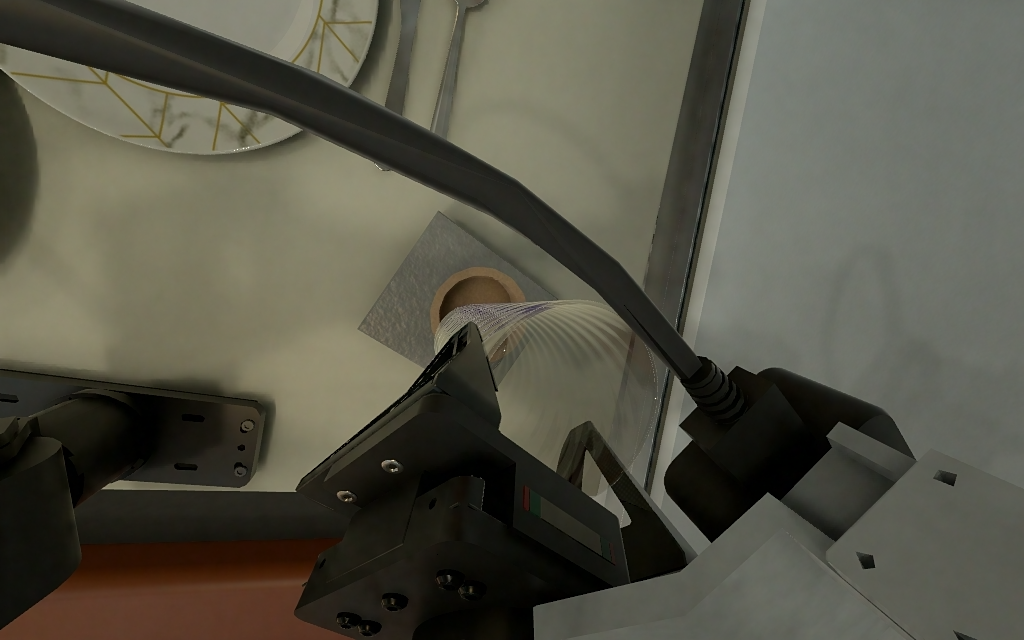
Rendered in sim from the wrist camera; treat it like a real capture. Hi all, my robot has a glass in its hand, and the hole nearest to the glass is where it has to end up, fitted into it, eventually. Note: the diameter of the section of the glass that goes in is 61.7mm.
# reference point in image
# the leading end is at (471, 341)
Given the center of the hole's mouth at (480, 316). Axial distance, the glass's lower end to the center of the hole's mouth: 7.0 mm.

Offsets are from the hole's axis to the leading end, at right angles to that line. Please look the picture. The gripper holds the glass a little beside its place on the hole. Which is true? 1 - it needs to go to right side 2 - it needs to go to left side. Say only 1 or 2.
1
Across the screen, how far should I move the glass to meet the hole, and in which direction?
7.9 mm to the right
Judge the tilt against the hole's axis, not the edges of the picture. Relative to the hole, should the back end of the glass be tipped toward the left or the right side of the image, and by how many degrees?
Toward the left side, 8 degrees
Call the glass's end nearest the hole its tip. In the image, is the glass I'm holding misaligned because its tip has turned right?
No
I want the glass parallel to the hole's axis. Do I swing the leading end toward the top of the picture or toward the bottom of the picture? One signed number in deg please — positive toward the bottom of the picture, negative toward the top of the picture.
-2
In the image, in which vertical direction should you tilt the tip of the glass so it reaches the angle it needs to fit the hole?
Up
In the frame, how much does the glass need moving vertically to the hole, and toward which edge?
18.0 mm, toward the top edge
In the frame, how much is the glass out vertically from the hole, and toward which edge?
18.0 mm, toward the bottom edge
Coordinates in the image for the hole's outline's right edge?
(520, 315)
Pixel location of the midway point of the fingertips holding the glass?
(527, 384)
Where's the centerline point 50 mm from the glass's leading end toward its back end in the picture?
(492, 355)
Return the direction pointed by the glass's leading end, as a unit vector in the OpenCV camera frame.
[-0.37, -0.12, 0.92]
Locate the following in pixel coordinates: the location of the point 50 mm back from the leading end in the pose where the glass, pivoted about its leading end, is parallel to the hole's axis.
(481, 359)
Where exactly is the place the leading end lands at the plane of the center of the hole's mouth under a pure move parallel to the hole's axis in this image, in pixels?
(470, 339)
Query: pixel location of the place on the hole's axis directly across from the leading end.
(481, 318)
